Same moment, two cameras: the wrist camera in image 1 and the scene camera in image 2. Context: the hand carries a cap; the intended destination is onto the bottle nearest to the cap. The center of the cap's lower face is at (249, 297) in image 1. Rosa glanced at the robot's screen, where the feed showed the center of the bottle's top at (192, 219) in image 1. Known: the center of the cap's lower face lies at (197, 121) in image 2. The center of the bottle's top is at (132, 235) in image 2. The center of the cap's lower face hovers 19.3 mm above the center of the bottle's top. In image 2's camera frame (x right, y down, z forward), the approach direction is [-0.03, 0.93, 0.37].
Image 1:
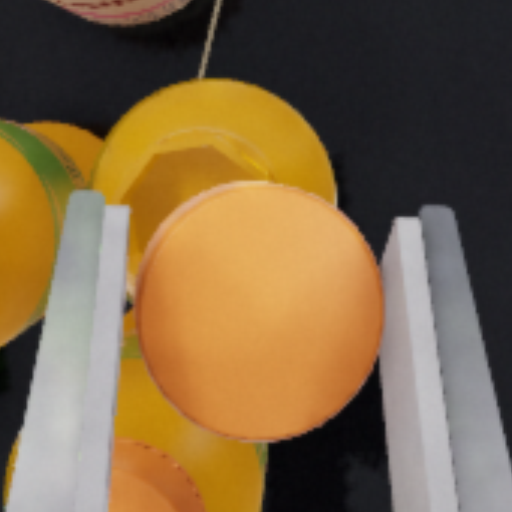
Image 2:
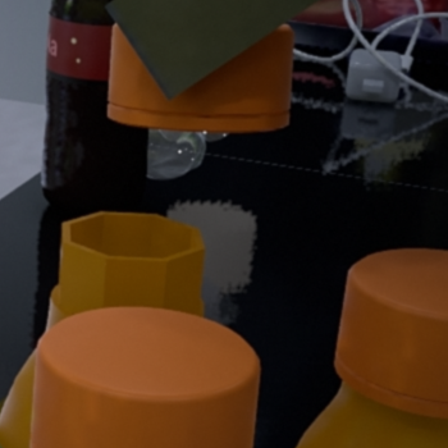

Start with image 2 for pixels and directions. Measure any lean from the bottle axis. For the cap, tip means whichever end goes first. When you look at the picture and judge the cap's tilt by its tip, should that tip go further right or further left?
The tip should go further left.
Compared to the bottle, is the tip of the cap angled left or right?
Right.
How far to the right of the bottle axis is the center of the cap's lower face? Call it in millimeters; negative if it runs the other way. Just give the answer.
10
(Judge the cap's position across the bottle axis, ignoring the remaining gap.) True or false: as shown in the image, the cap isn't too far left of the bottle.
True
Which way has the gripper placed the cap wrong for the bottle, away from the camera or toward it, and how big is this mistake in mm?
Away from the camera, 9 mm.
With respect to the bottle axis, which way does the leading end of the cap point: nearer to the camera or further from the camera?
nearer
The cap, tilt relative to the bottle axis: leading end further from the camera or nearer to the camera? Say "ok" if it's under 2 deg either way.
nearer
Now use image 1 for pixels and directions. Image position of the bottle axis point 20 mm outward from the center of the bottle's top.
(179, 229)
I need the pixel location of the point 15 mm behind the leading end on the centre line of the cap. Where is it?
(261, 309)
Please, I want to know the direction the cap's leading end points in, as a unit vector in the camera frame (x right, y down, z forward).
[-0.14, 0.15, 0.98]
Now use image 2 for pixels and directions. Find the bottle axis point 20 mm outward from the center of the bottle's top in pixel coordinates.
(140, 128)
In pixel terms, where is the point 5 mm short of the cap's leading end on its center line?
(199, 94)
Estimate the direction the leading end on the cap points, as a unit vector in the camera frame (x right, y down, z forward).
[-0.03, 0.97, 0.23]
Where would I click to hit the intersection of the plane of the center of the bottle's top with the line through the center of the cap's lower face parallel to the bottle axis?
(188, 222)
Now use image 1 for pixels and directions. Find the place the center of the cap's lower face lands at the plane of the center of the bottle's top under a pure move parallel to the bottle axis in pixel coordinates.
(255, 279)
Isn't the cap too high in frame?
No
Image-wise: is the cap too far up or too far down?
Too far down
